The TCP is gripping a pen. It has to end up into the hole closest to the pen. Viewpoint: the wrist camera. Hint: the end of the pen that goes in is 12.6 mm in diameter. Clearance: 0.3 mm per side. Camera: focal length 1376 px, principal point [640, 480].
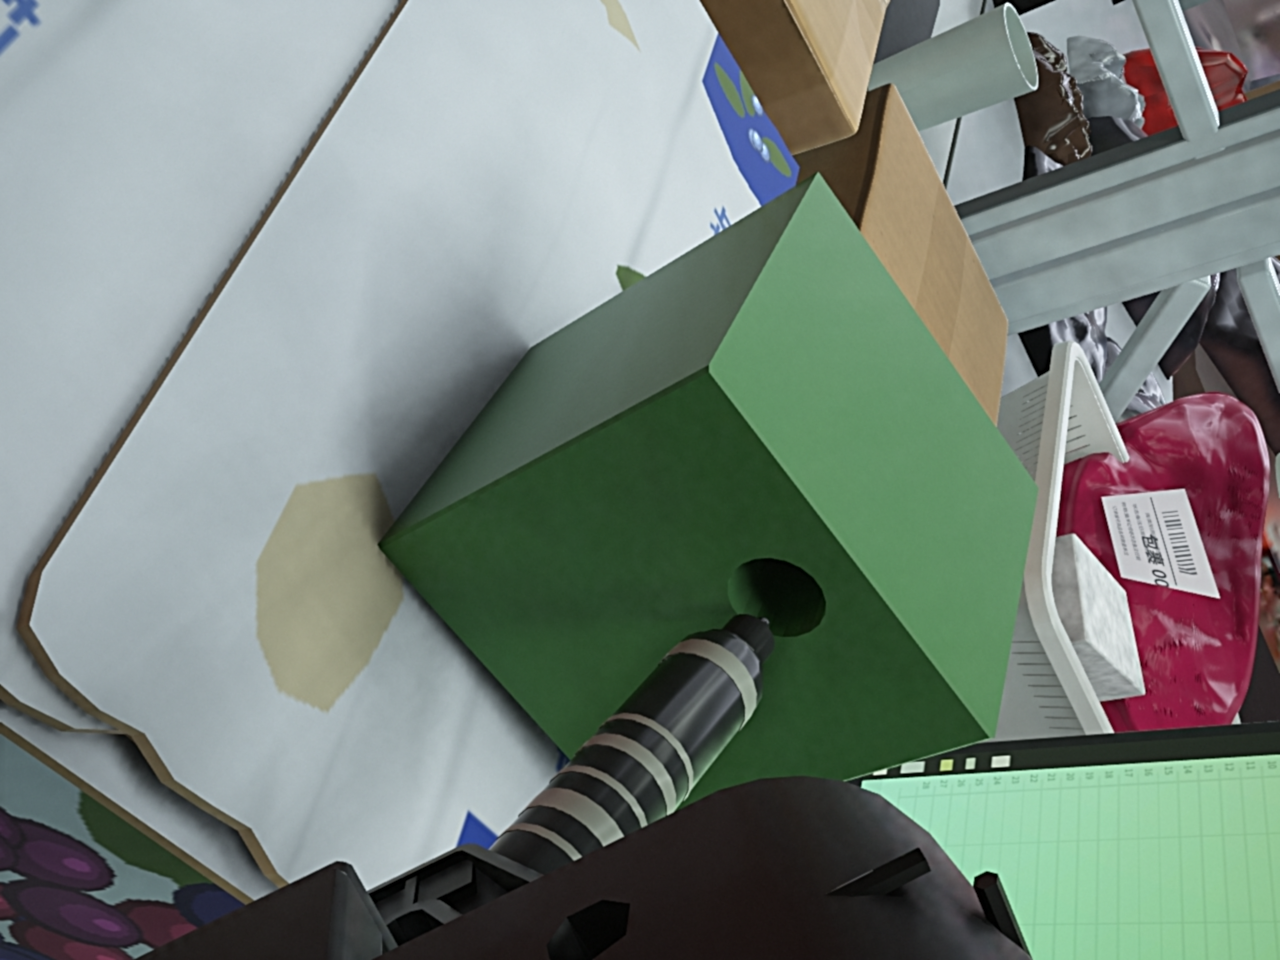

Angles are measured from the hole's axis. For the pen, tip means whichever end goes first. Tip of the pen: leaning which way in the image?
Right
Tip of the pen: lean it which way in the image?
Left
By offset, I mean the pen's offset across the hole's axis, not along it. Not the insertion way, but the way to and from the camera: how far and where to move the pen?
2.6 mm closer to the camera
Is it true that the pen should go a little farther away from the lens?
No
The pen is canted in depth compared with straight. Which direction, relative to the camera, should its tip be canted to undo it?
Toward the camera
